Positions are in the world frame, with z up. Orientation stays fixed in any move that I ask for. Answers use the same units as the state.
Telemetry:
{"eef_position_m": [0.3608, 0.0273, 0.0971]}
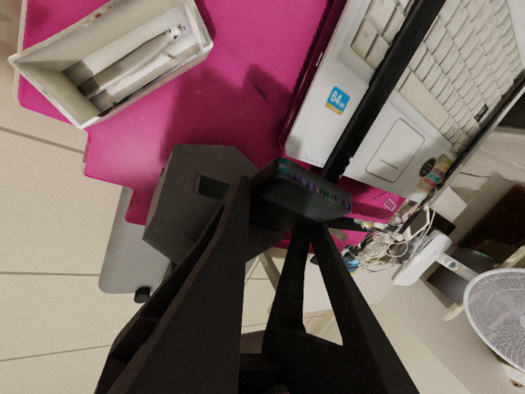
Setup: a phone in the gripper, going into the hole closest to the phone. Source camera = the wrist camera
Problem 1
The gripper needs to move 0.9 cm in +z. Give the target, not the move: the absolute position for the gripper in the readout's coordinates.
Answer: [0.3608, 0.0273, 0.1061]
